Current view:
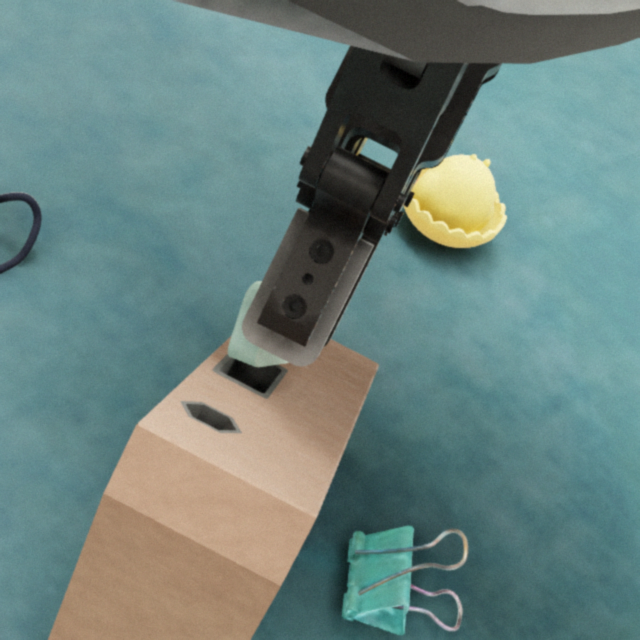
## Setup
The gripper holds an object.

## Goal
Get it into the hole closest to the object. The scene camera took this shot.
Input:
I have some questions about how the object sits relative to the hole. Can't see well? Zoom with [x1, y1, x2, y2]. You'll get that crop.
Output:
[190, 330, 300, 440]
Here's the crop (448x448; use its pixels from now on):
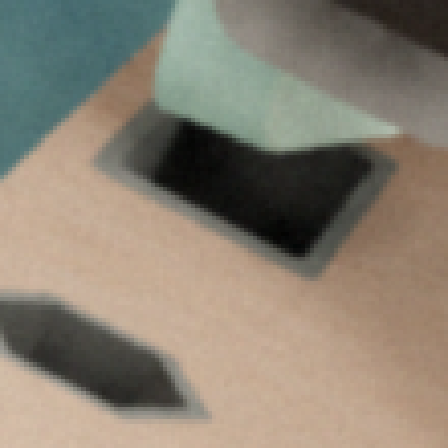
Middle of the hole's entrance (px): [251, 163]
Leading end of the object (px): [282, 119]
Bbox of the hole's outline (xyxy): [116, 74, 376, 261]
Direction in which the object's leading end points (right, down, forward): [-0.30, 0.95, 0.14]
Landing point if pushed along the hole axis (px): [258, 167]
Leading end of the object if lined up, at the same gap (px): [275, 115]

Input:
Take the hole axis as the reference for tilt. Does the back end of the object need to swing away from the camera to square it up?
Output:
No

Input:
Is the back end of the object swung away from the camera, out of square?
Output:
Yes

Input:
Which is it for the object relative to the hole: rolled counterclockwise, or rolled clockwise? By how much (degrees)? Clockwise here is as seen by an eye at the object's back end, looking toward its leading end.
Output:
Clockwise, 16 degrees

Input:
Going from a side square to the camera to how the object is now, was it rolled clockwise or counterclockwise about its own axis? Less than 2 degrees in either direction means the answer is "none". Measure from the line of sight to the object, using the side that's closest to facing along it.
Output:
Clockwise

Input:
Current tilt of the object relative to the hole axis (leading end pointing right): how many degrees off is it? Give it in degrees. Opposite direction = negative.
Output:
9
